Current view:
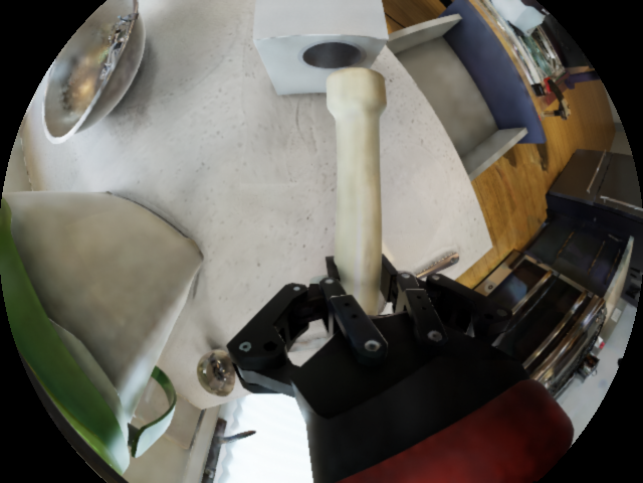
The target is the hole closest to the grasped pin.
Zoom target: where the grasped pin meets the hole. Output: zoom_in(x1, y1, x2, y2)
zoom_in(190, 0, 550, 360)
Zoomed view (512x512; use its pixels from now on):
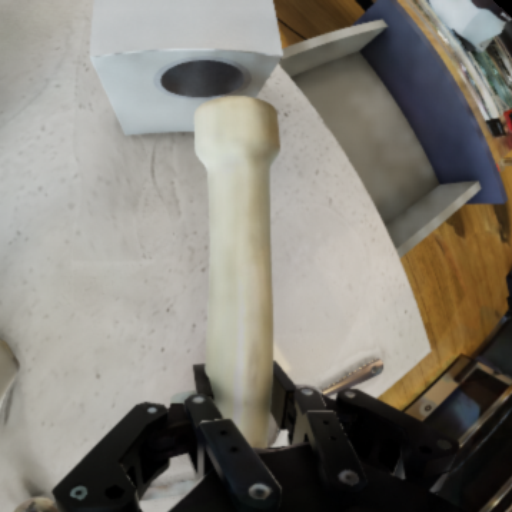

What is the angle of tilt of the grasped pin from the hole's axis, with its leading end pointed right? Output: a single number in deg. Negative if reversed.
0.6

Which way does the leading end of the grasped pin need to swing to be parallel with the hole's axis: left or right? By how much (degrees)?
0.6° left

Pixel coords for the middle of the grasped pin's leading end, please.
(235, 111)

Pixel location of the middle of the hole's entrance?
(202, 80)

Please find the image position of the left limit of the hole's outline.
(161, 84)

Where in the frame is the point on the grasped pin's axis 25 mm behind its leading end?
(238, 158)

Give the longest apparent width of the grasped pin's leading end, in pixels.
81

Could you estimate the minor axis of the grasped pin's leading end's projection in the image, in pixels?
31

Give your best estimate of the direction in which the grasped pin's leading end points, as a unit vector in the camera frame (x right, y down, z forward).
[-0.03, -0.95, -0.30]

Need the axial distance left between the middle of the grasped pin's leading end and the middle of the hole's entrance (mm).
17.6

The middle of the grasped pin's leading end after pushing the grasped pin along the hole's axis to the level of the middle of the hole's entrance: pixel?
(233, 80)
